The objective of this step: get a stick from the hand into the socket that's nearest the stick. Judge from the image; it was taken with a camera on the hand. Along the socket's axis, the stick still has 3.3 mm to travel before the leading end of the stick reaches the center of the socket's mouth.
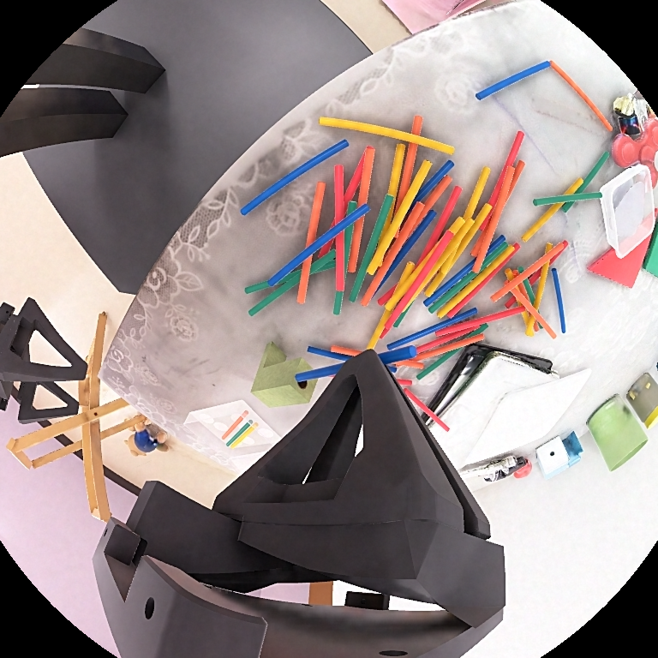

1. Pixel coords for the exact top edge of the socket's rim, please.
[300, 375]
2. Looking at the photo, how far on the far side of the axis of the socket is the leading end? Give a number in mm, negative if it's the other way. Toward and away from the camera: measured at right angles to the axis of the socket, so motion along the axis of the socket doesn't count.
-6.1
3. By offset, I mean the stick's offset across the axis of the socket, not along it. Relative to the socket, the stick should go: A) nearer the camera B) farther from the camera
B
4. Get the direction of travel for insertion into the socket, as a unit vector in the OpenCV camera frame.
[-0.78, 0.27, 0.57]
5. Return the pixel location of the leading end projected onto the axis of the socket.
[306, 381]
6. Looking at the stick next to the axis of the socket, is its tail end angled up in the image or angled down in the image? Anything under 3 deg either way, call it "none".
none
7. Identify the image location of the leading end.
[298, 377]
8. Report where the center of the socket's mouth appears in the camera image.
[302, 382]
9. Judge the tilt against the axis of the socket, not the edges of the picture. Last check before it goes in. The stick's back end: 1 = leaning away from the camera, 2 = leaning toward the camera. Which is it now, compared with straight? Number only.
2
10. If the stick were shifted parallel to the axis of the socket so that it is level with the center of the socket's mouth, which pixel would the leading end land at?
[294, 378]
